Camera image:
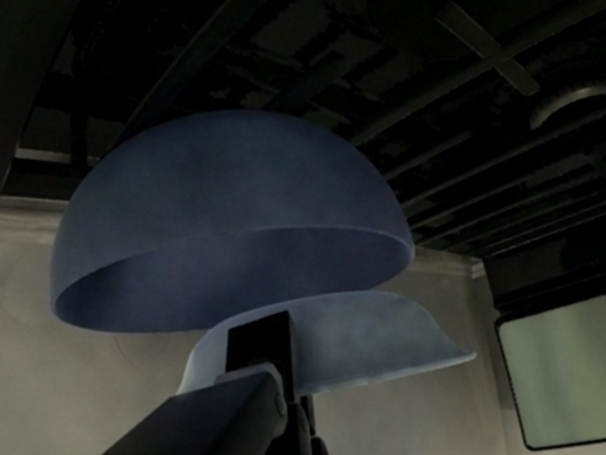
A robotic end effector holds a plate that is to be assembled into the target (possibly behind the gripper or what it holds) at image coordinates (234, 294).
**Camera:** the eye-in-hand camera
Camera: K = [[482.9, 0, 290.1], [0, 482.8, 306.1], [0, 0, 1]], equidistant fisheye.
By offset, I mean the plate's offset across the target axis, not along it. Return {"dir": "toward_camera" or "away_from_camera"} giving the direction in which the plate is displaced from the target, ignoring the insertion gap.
{"dir": "toward_camera"}
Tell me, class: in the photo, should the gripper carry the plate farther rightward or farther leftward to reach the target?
It should carry it farther leftward.
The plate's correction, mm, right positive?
-30 mm
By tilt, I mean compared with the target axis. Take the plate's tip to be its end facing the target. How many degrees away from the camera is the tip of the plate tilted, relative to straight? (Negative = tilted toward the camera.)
-2°
